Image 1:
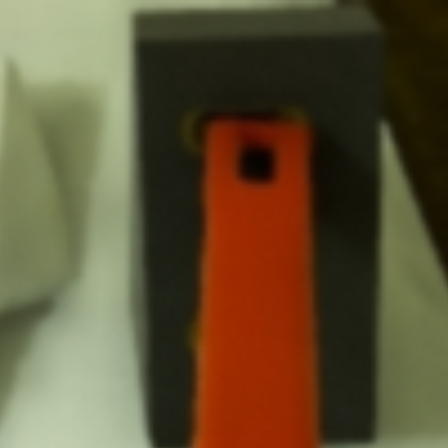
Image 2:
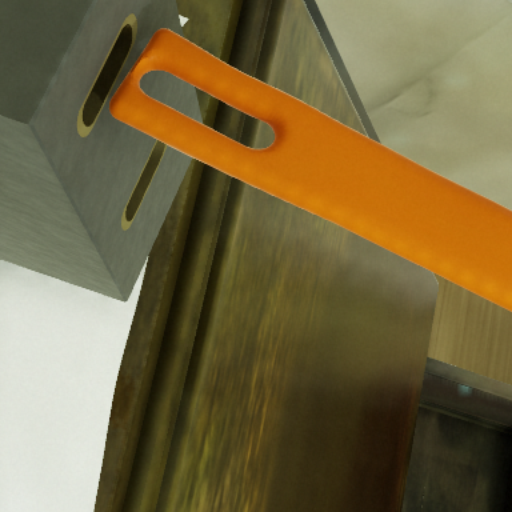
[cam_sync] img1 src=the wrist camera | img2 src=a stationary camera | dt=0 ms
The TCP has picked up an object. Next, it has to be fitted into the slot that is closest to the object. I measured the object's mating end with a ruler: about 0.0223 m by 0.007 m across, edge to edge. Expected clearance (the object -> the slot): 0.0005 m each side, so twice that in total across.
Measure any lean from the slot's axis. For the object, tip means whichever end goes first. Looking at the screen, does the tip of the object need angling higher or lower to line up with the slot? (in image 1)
Lower
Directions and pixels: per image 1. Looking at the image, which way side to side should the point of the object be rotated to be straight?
Left
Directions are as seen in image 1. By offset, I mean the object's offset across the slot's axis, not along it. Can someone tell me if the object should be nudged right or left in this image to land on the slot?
It should be nudged left.
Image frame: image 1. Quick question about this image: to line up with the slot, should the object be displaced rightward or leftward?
It should be displaced leftward.
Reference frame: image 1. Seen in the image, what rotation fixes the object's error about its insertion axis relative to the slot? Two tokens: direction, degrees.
anticlockwise 3
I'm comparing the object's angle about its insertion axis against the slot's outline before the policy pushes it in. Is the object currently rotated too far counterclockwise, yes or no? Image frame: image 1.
No.
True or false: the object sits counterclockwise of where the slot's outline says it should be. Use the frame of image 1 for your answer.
False.
